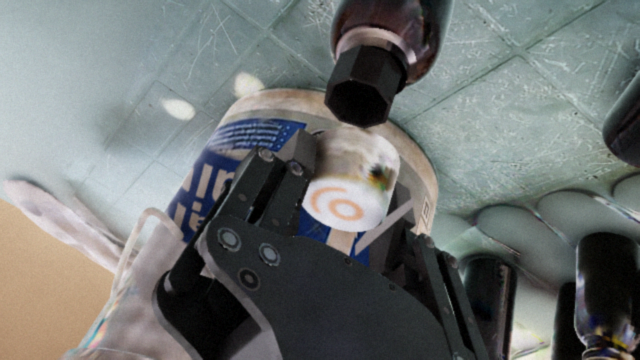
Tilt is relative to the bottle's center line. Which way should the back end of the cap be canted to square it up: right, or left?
It should be canted left.
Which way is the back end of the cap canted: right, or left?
It's canted right.
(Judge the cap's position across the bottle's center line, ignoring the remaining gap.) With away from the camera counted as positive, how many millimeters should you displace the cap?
-1 mm
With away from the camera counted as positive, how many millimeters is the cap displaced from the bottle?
1 mm
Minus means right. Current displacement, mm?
-6 mm
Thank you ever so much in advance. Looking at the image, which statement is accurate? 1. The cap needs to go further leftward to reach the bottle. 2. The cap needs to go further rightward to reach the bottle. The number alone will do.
1
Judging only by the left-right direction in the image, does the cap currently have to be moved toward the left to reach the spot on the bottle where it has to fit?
Yes
